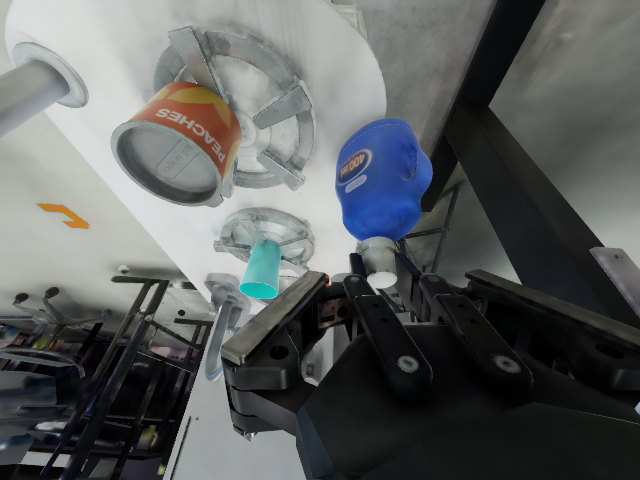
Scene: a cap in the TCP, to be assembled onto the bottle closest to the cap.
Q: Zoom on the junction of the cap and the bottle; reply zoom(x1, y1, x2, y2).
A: zoom(320, 210, 420, 310)
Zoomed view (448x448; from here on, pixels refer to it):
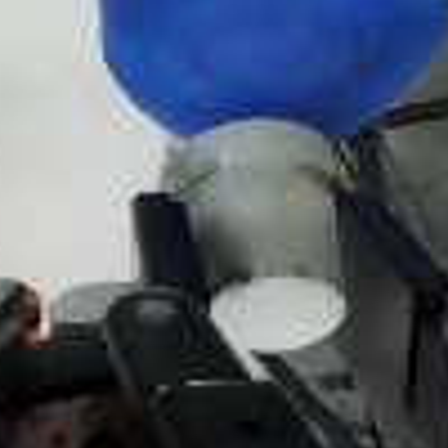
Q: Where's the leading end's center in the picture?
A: (251, 174)
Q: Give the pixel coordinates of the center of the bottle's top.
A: (296, 125)
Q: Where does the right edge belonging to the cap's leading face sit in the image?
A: (338, 161)
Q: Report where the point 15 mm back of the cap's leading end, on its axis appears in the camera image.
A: (264, 256)
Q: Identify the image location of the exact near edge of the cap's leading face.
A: (242, 118)
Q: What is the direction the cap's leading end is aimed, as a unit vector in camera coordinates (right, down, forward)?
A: [0.03, -0.75, 0.66]
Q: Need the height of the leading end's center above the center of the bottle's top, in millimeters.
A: 4.2
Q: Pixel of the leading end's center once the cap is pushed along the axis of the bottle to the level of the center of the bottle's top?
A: (248, 151)
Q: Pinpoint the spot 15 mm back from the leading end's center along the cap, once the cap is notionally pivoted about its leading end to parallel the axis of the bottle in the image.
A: (259, 260)
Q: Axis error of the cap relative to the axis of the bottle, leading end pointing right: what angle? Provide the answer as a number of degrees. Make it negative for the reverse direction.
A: -2.9
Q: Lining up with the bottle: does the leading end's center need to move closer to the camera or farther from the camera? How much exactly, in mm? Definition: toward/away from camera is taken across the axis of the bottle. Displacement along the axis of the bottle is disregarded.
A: 5.1 mm closer
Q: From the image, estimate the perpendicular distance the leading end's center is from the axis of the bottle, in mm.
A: 8.9
